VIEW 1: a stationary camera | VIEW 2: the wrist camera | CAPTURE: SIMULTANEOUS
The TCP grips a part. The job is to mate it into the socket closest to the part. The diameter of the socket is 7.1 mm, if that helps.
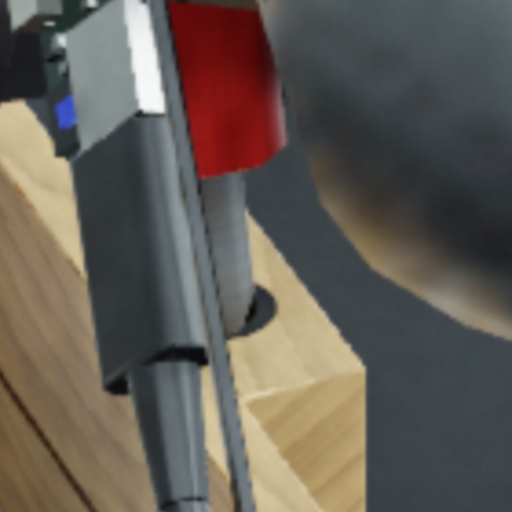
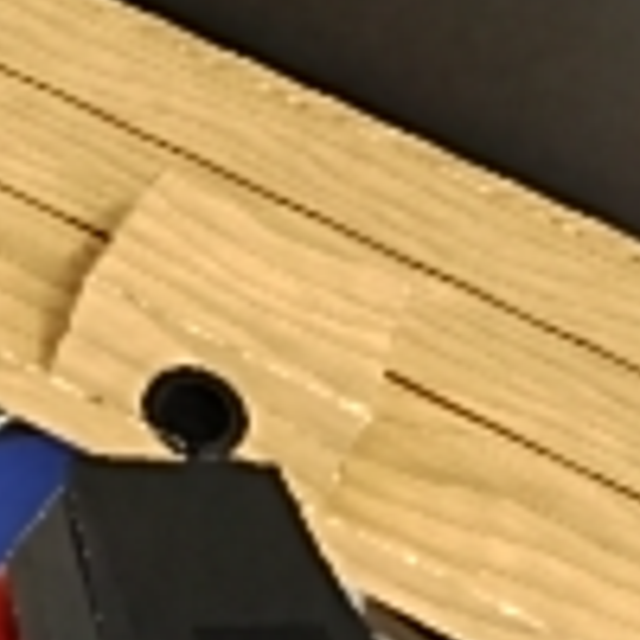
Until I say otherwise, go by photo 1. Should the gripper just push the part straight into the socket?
No. Swing the part's back end 5° to the right and 14° toward the viewer, pivoting on its leading end. Shift the part 0.7 mm to the left and 6.6 mm away from the viewer. Then push it straight in.
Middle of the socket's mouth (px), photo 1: [220, 307]
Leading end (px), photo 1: [227, 330]
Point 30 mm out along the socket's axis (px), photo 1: [216, 46]
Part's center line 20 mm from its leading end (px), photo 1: [206, 134]
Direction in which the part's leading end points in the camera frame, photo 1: [0.12, 0.92, 0.37]
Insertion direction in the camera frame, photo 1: [0.03, 0.80, 0.59]
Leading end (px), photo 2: [242, 468]
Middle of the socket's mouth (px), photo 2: [194, 413]
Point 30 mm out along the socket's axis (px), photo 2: [94, 622]
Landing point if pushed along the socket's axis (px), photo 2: [247, 457]
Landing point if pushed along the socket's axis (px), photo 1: [228, 346]
